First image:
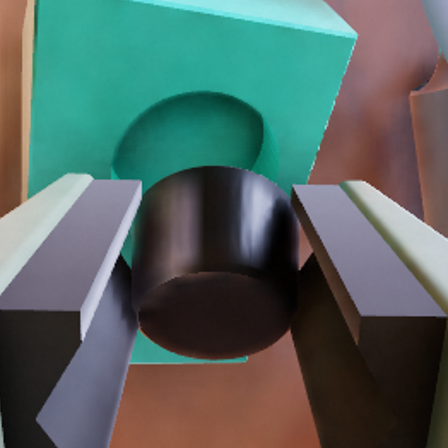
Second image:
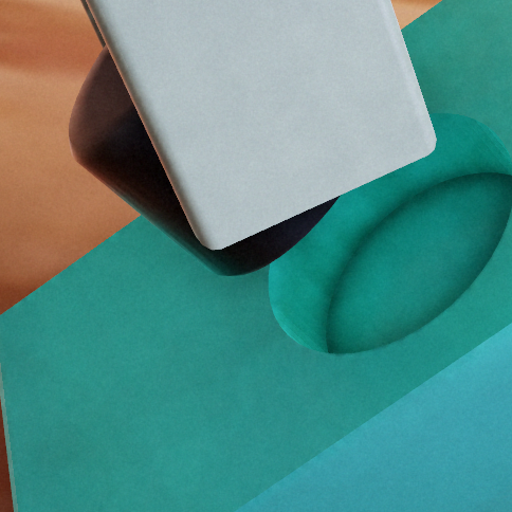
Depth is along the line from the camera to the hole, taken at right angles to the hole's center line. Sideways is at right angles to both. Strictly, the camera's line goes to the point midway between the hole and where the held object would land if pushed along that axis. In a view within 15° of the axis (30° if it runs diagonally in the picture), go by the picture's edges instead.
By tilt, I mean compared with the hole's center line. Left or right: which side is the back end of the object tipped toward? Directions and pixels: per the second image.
Left

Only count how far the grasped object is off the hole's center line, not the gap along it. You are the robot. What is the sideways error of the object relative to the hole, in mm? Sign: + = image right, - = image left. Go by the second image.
-2.0 mm

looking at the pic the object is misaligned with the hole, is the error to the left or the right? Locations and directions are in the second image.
to the left

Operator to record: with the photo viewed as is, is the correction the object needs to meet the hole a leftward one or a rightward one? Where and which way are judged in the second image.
Rightward

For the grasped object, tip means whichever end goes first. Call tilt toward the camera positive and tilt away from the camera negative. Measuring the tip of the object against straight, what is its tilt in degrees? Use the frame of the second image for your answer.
+12°

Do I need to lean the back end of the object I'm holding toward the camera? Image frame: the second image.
Yes.
